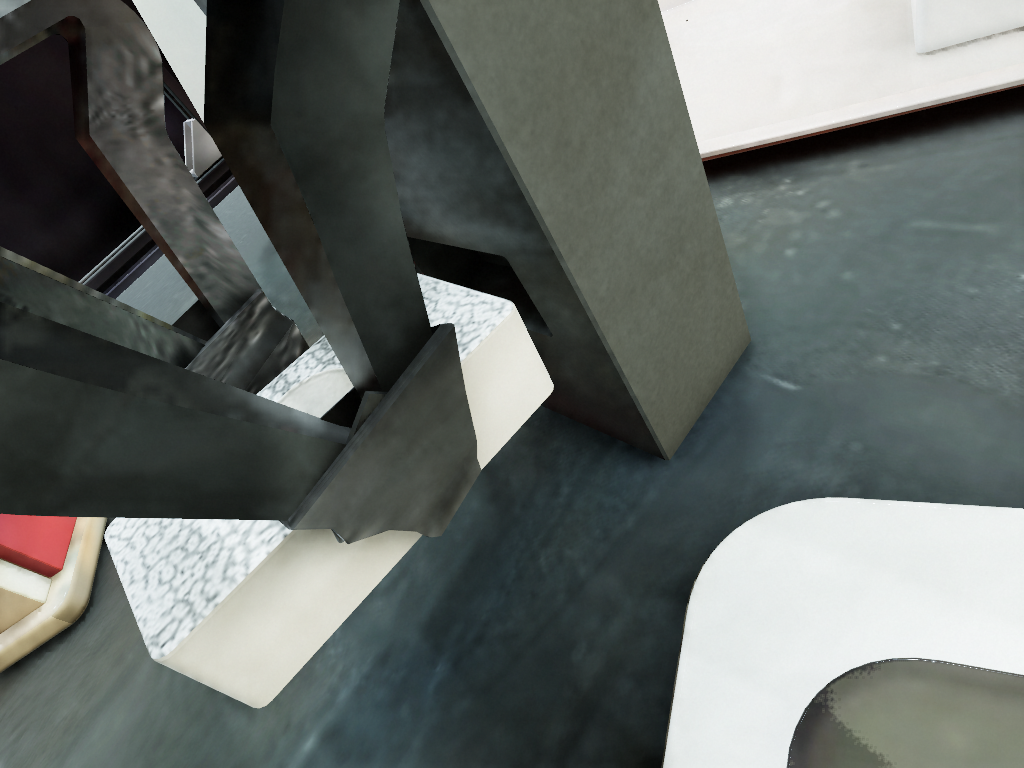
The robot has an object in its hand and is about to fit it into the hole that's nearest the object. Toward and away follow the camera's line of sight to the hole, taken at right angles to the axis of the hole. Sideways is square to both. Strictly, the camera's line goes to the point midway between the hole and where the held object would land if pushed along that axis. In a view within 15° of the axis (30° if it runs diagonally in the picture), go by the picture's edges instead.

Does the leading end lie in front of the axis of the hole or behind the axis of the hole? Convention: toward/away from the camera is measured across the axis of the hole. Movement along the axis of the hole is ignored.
In front
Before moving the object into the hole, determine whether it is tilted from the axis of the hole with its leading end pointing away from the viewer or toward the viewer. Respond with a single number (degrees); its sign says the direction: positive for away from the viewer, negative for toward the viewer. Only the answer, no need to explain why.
3
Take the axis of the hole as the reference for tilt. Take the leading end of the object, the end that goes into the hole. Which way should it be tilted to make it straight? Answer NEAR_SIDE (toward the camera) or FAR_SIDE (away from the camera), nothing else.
NEAR_SIDE
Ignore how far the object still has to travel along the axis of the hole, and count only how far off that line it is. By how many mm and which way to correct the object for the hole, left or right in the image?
6 mm left
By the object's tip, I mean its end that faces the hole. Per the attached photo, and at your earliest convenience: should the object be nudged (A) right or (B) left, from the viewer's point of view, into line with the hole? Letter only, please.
B
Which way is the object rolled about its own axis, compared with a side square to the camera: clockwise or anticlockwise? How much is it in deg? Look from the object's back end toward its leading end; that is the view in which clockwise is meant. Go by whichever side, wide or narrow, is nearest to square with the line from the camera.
Clockwise, 36°
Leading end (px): [476, 323]
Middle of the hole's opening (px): [470, 283]
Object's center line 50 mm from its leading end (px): [275, 517]
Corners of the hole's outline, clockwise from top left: [393, 234], [505, 256], [555, 338], [445, 303]
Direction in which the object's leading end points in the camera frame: [0.65, -0.68, 0.33]
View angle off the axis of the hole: 70°
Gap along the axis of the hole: 8 mm
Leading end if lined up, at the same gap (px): [445, 312]
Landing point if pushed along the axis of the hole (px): [502, 293]
